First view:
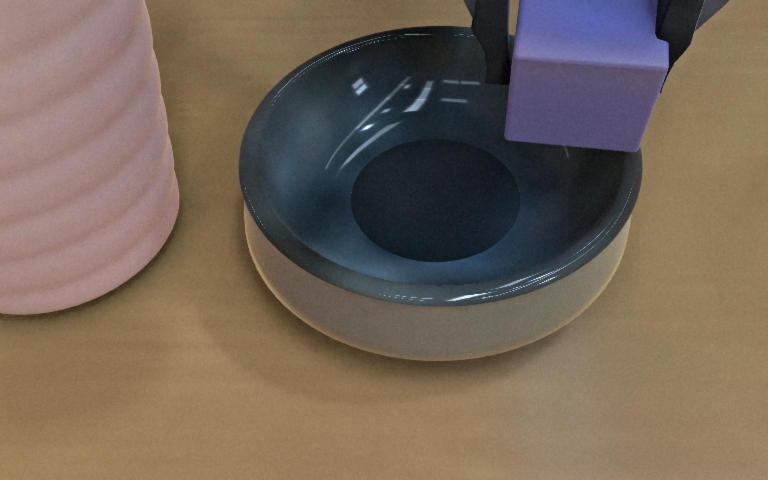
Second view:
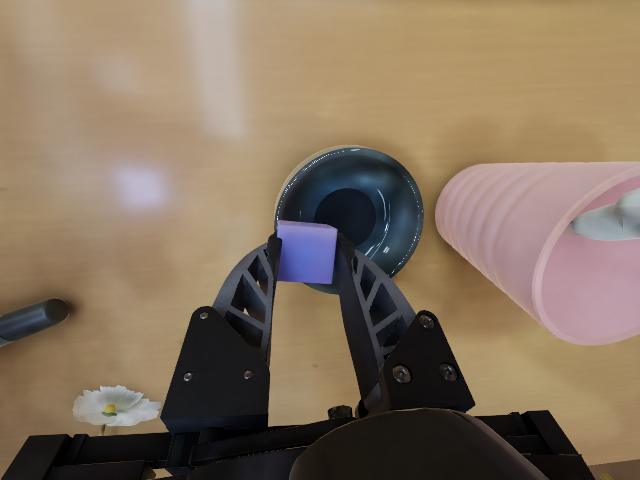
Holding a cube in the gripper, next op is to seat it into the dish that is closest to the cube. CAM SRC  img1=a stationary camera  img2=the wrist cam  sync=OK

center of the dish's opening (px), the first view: (437, 139)
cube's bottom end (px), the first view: (573, 98)
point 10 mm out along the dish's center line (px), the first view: (439, 106)
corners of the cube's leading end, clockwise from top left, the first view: (515, 48), (639, 57), (637, 154), (503, 141)
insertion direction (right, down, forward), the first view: [0.01, 0.65, 0.76]
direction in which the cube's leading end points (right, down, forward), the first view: [0.08, 0.49, 0.87]
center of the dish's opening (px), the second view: (351, 228)
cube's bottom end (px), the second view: (301, 246)
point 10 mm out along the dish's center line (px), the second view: (354, 233)
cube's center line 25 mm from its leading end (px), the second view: (305, 253)
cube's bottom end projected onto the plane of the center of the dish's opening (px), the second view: (300, 242)
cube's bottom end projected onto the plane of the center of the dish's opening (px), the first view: (568, 121)
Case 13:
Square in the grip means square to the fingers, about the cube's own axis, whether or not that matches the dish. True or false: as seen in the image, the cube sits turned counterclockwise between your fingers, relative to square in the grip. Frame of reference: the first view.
False
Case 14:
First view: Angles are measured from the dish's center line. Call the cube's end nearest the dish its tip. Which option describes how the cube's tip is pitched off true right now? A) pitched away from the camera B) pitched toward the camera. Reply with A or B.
A
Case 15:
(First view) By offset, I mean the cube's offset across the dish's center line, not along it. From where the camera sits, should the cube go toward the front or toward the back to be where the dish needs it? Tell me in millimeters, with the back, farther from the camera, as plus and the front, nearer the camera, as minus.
-12.5 mm
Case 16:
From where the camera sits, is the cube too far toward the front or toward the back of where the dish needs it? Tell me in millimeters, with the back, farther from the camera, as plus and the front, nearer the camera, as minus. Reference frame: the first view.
+12.5 mm
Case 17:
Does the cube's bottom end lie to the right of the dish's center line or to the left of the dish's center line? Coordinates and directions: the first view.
right
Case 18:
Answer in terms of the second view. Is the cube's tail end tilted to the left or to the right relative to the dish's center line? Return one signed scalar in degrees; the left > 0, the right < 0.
-7
